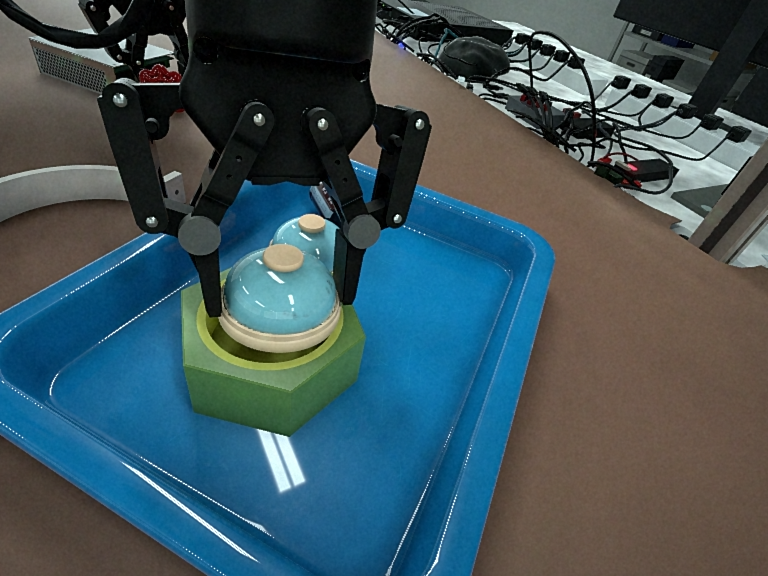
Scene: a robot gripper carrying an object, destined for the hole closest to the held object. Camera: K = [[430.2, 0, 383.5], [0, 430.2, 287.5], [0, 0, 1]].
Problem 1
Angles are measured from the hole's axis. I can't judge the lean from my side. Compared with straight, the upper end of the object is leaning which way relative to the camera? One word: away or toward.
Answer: away

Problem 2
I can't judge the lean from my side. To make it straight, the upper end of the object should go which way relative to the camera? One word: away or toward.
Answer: toward

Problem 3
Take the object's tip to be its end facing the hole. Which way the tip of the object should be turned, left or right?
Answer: It should be turned to the right.

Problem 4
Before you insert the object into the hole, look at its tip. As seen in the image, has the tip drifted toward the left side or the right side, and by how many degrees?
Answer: The left side, 2 degrees

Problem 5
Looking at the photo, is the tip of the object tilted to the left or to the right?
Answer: To the left.

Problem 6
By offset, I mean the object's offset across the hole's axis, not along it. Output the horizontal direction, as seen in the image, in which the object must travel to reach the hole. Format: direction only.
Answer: left

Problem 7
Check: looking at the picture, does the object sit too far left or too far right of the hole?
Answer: Too far right
